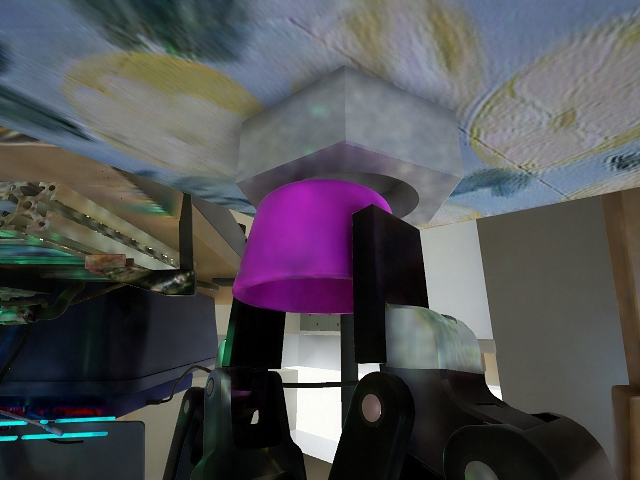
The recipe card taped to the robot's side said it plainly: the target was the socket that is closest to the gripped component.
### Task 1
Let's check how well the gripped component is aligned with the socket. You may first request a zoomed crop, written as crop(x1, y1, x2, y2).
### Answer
crop(160, 80, 490, 410)
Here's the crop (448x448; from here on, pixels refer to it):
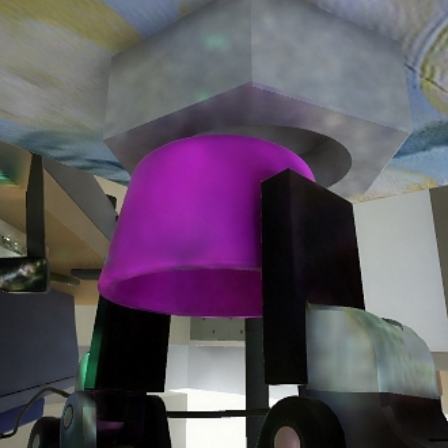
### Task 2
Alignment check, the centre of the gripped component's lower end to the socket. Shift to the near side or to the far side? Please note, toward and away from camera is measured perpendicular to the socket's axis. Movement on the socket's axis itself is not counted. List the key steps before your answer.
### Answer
Leading end at (222, 177), socket at (253, 172)
Gap along the axis ≈ 7.1 mm
Pushed straight in, it lands at (222, 154)
Its miss has a component of 17.9 px to the near side
Scale that way ≈ 1.37 px/mm
Offset = 17.9 / 1.37 = 13.1 mm
So: Far side
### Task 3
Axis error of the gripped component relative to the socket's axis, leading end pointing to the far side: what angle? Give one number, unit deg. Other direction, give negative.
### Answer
6
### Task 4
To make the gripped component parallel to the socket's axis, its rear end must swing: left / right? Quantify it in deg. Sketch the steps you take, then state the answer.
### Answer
Leading end at (222, 177)
30 mm back along its center line: (221, 282)
If it were straight, that would be at (221, 285)
The difference has a component of 0.0 px right
At about 3.9 px/mm, that's 0.0 / 3.9 = 0.0 mm
Its rear end leans asin(0.0 / 30) = 0° that way
So: 0°
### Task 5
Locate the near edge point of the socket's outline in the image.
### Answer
(257, 124)
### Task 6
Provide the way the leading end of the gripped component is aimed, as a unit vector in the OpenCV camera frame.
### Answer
[0.02, -0.92, 0.39]
